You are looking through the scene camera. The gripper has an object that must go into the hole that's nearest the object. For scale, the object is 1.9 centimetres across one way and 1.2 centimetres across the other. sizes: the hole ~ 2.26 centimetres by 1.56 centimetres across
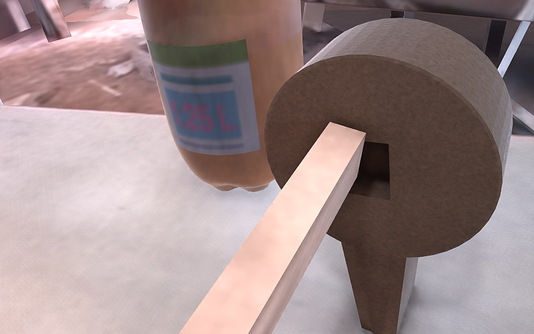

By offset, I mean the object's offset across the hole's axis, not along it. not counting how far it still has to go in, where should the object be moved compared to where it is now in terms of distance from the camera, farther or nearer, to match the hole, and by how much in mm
farther, 4 mm

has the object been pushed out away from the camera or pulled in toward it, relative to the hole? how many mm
pulled in toward the camera, 4 mm

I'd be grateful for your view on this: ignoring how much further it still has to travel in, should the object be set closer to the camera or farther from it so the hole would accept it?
farther

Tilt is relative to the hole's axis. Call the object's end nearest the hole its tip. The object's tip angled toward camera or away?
toward

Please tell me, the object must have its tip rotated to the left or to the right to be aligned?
To the right.

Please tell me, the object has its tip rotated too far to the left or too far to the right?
Too far to the left.

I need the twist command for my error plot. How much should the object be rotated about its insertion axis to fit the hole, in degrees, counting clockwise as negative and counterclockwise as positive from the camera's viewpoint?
14°

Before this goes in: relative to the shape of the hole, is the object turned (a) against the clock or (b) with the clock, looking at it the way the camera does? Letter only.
b

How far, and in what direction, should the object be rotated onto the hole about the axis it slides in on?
14 degrees counterclockwise

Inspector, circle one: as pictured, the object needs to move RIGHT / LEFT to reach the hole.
Right
